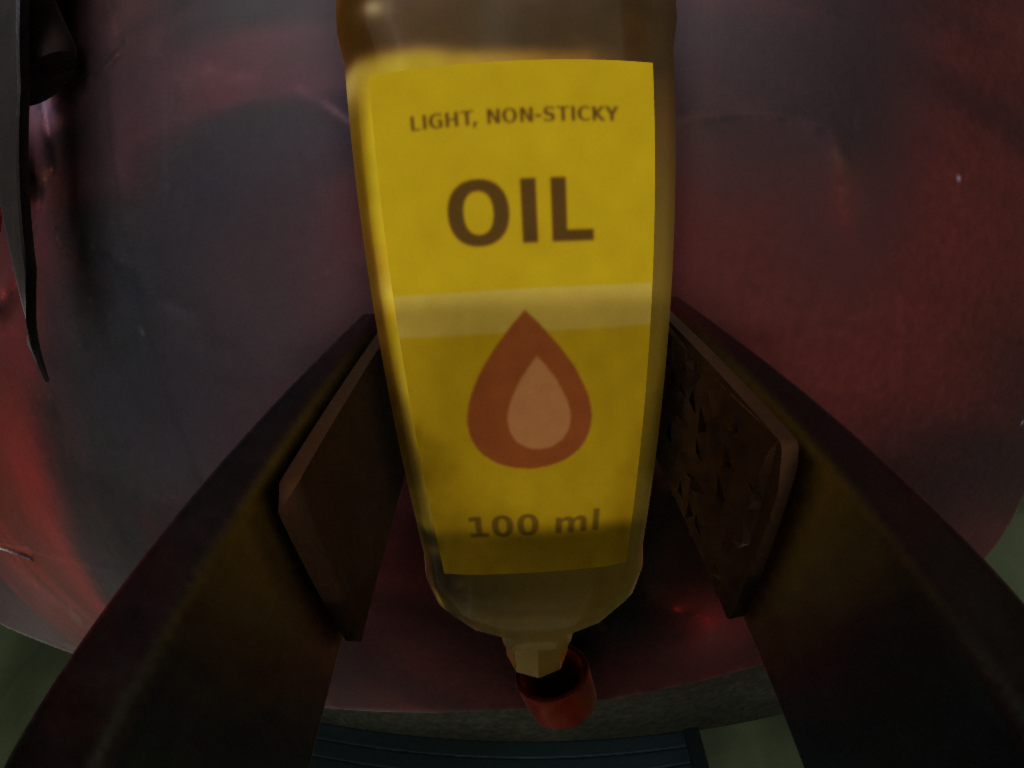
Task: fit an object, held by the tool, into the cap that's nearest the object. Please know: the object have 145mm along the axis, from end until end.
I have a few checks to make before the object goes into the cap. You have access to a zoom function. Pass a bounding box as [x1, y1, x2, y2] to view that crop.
[390, 440, 670, 720]
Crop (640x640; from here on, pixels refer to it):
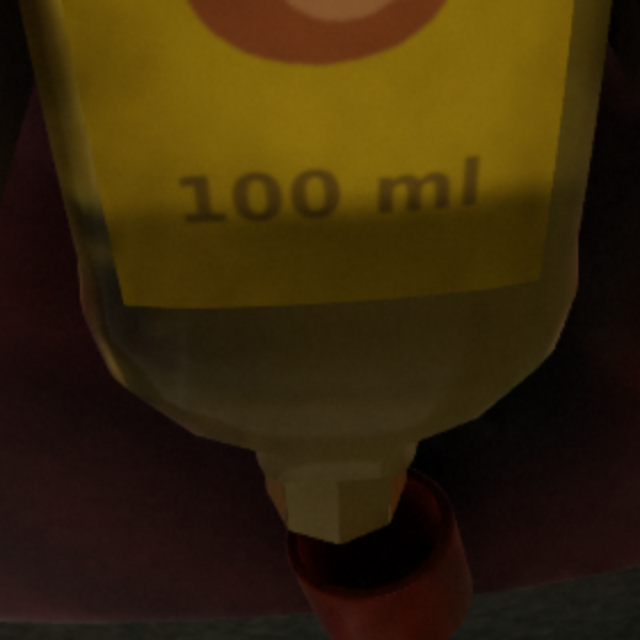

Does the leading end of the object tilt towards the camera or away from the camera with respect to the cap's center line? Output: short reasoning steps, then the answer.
Leading end at (336, 486)
50 mm back along its center line: (324, 179)
If it were straight, that would be at (215, 168)
The difference has a component of 37.9 px towards the camera
At about 7.14 px/mm, that's 37.9 / 7.14 = 5.3 mm
Its back end leans asin(5.3 / 50) = 6° that way, so its leading end points away from the camera
So: away

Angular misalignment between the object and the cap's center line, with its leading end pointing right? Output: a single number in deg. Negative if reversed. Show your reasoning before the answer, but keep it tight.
Leading end at (336, 486)
50 mm back along its center line: (324, 179)
If it were straight, that would be at (215, 168)
The difference has a component of 97.2 px right
At about 11.68 px/mm, that's 97.2 / 11.68 = 8.3 mm
Its back end leans asin(8.3 / 50) = 10° that way, so its leading end points left
So: -10

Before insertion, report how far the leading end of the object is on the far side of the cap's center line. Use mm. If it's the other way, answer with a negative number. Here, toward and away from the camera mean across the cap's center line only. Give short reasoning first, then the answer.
Leading end at (336, 486), cap at (367, 528)
Gap along the axis ≈ 7.6 mm
Pushed straight in, it lands at (349, 519)
Its miss has a component of 14.2 px away from the camera
Scale that way ≈ 6.68 px/mm
Offset = 14.2 / 6.68 = 2.1 mm
So: +2.1

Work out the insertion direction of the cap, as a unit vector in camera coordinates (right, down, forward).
[0.24, 0.89, 0.40]

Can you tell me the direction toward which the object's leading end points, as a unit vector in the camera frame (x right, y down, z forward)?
[0.05, 0.88, 0.46]
